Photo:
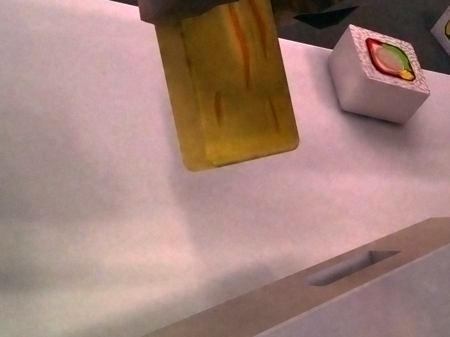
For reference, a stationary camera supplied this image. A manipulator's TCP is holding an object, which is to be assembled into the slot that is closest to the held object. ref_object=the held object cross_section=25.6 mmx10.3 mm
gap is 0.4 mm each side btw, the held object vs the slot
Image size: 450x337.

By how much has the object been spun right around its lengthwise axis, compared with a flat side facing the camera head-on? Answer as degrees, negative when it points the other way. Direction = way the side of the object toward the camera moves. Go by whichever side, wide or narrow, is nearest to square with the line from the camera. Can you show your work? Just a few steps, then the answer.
Across its leading end, its midline runs from (198, 171) to (287, 152)
Square to the camera, that would run from (189, 173) to (299, 149)
So it's rolled about 35° right
Final answer: 35
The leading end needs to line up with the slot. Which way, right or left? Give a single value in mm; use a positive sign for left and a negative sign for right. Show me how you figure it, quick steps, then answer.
Leading end at (245, 161), slot at (348, 266)
Gap along the axis ≈ 28.2 mm
Pushed straight in, it lands at (270, 283)
Its miss has a component of 79.3 px left
Scale that way ≈ 4.44 px/mm
Offset = 79.3 / 4.44 = 17.9 mm
Final answer: -17.9
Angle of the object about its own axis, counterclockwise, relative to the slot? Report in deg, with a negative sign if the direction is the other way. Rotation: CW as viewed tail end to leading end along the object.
-1
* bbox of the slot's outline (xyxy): [289, 250, 403, 286]
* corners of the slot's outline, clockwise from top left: (289, 284), (368, 250), (403, 250), (324, 286)
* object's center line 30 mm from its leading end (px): (217, 30)
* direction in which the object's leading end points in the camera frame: [0.20, 0.98, 0.01]
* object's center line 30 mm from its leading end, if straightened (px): (218, 29)
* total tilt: 1°
